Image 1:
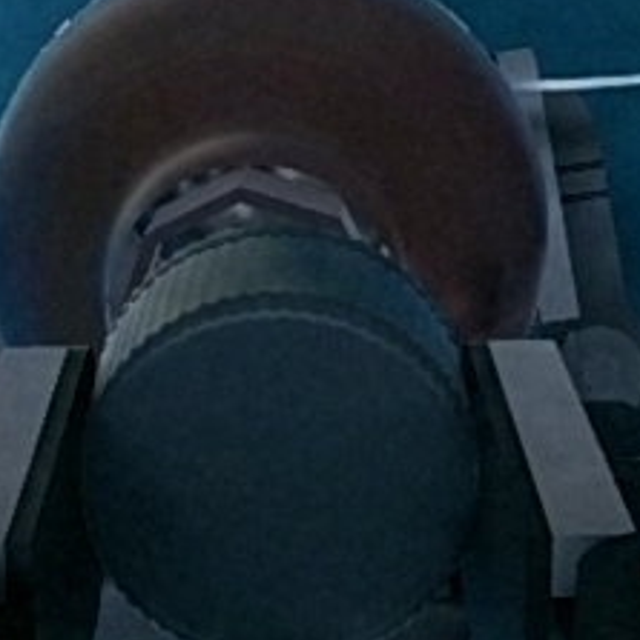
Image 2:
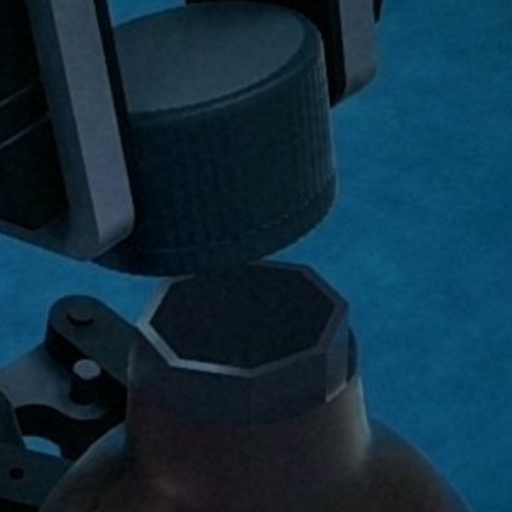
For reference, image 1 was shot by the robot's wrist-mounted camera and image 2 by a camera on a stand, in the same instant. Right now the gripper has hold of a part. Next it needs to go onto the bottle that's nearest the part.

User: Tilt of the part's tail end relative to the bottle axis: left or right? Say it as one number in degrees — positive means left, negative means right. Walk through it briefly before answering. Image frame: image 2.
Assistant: Leading end at [201, 209]
10 mm back along its center line: [190, 129]
If it were straight, that would be at [198, 132]
The difference has a component of 8.0 px left
At about 9.34 px/mm, that's 8.0 / 9.34 = 0.9 mm
Its tail end leans asin(0.9 / 10) = 5° that way, so its leading end points right
So: 5
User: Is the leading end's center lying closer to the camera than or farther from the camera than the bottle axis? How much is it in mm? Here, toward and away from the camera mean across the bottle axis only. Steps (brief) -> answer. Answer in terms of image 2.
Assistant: Leading end at [201, 209], bottle at [240, 314]
Gap along the axis ≈ 14.6 mm
Pushed straight on, it lands at [205, 314]
Its miss has a component of 2.2 px farther from the camera
Scale that way ≈ 5.01 px/mm
Offset = 2.2 / 5.01 = 0.4 mm
So: Farther, 0.4 mm
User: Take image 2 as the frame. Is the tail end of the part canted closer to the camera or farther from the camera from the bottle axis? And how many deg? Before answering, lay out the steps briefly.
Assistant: Leading end at [201, 209]
10 mm back along its center line: [190, 129]
If it were straight, that would be at [198, 132]
The difference has a component of 4.2 px farther from the camera
At about 4.75 px/mm, that's 4.2 / 4.75 = 0.9 mm
Its tail end leans asin(0.9 / 10) = 5° that way, so its leading end points closer to the camera
So: Farther, 5°
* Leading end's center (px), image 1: [280, 396]
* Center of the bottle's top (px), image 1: [252, 322]
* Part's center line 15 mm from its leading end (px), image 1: [278, 469]
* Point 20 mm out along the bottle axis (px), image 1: [246, 373]
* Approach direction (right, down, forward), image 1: [0.03, -0.10, 0.99]
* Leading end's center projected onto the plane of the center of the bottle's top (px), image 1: [282, 357]
